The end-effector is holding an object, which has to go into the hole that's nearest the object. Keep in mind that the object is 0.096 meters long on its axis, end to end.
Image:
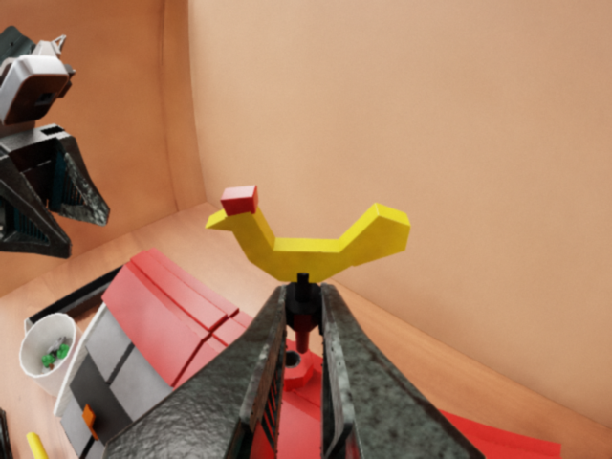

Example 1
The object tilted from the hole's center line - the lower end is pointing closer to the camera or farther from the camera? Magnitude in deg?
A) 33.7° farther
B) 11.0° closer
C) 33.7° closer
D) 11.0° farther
D
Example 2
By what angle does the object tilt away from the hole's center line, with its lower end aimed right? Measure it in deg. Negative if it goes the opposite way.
+0.4
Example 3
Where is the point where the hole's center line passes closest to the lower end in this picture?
[289, 355]
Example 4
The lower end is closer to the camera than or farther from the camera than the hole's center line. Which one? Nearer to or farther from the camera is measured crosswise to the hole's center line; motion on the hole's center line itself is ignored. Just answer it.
farther
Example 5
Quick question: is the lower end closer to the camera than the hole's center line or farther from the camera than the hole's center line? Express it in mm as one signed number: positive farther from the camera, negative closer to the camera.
+2.0
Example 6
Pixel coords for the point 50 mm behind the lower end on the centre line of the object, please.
[302, 301]
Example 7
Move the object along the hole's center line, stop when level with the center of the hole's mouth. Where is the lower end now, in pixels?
[302, 355]
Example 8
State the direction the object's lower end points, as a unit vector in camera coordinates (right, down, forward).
[-0.02, 0.72, 0.69]
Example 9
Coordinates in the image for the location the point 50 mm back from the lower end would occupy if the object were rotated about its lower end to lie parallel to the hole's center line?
[302, 281]
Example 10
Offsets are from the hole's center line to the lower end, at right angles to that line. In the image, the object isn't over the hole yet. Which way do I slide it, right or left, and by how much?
Left, 6.1 mm
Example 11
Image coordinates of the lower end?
[302, 352]
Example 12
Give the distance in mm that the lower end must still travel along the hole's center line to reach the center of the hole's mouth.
3.7 mm
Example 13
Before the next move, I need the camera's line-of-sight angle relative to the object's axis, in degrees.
20.4°
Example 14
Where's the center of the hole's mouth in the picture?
[290, 359]
